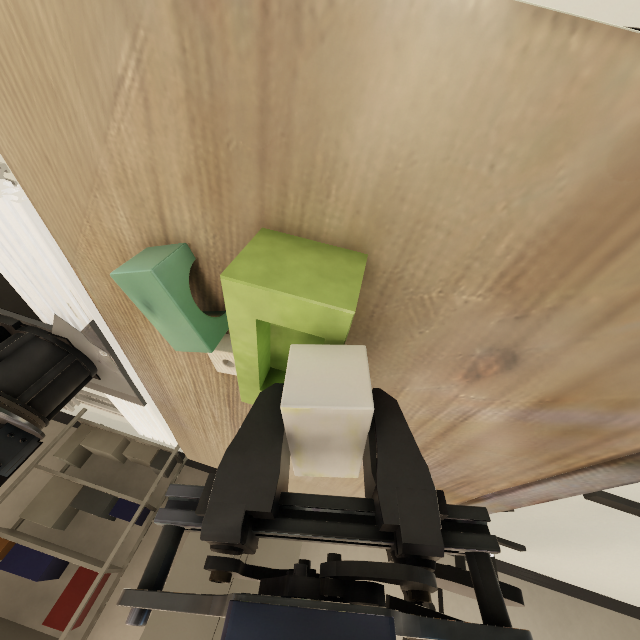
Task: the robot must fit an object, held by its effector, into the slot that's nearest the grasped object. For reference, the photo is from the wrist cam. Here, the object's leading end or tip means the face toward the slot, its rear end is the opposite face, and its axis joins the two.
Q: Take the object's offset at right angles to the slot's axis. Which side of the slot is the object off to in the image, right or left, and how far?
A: Right, 22.0 mm

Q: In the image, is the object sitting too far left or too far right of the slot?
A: Right

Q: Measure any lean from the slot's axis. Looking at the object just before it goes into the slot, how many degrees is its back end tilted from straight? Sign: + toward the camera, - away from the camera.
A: +6°

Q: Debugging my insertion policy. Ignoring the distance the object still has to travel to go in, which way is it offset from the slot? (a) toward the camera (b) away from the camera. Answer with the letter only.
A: a

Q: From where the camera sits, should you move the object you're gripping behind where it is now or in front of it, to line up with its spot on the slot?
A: Behind

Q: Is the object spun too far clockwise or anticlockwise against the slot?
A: anticlockwise

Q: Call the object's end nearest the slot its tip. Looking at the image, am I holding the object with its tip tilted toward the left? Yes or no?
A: Yes

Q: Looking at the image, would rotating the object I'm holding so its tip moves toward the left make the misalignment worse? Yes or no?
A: Yes

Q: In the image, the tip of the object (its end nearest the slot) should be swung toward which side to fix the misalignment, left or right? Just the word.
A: right
